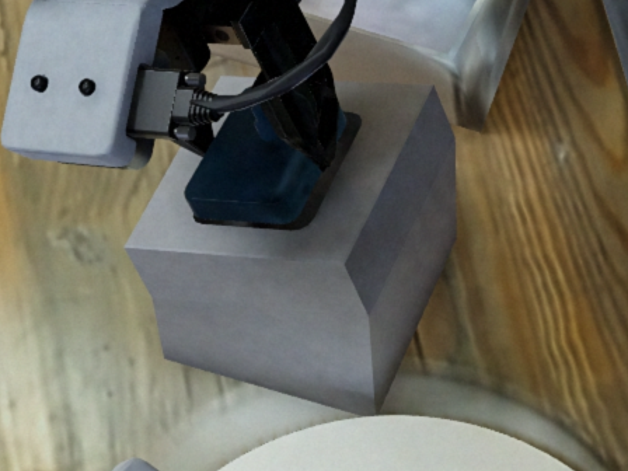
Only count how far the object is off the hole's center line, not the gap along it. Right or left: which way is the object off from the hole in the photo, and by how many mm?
Left, 2.3 mm
